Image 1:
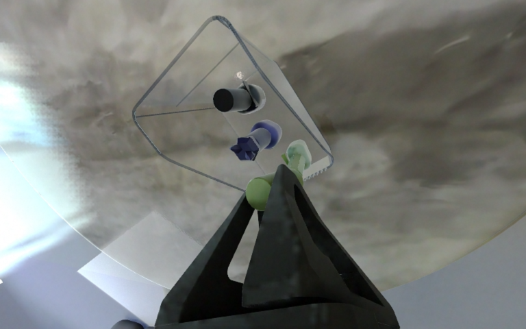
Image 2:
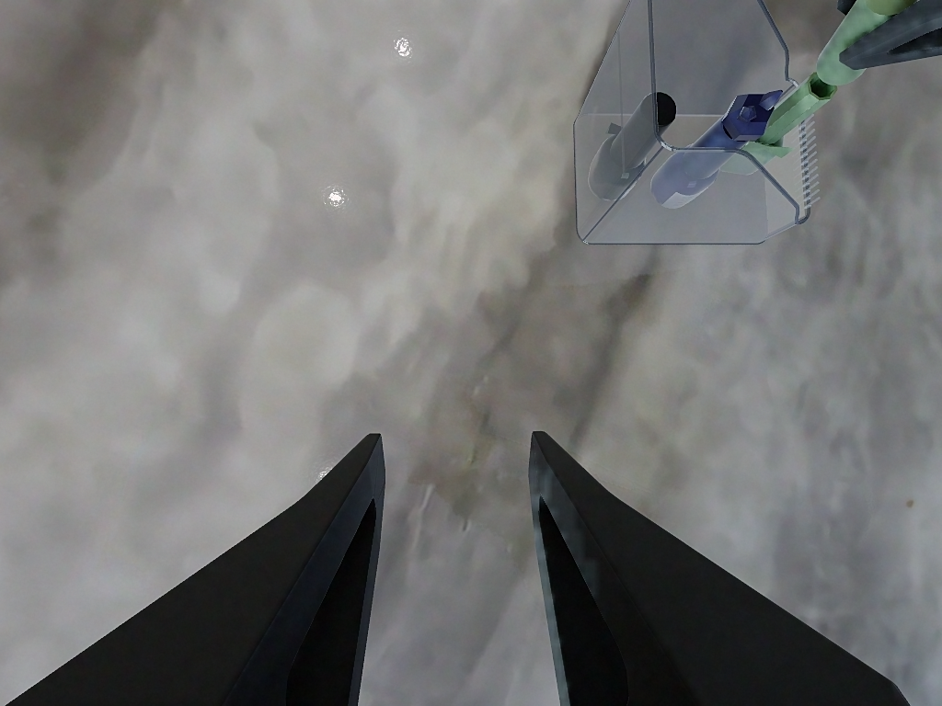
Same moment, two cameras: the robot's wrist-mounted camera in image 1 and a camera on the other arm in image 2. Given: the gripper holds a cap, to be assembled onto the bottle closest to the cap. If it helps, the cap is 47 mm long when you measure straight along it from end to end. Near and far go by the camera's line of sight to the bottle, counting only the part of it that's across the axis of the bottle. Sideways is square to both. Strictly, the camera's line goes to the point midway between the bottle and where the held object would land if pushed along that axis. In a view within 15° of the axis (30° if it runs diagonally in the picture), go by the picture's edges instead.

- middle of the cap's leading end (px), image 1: [290, 181]
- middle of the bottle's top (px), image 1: [292, 177]
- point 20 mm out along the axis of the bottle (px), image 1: [289, 187]
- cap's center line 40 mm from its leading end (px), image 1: [265, 192]
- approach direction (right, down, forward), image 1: [0.26, -0.33, 0.91]
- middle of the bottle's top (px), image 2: [822, 85]
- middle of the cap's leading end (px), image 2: [841, 63]
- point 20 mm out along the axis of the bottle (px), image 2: [854, 58]
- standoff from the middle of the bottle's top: 15 mm
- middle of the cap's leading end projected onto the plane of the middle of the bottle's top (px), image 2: [817, 83]
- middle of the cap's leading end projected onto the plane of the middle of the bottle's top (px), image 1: [292, 174]
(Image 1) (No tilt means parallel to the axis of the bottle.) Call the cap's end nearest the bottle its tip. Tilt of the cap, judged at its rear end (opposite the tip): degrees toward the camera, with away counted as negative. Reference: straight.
11°
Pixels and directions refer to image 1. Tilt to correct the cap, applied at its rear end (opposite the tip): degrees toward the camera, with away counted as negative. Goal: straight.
-11°
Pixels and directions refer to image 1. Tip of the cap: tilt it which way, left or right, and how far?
17° to the left
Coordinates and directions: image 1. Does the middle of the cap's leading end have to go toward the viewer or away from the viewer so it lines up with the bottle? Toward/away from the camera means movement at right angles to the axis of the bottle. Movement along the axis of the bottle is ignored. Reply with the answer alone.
away
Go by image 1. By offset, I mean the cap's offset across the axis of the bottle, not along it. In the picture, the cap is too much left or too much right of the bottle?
Too much left
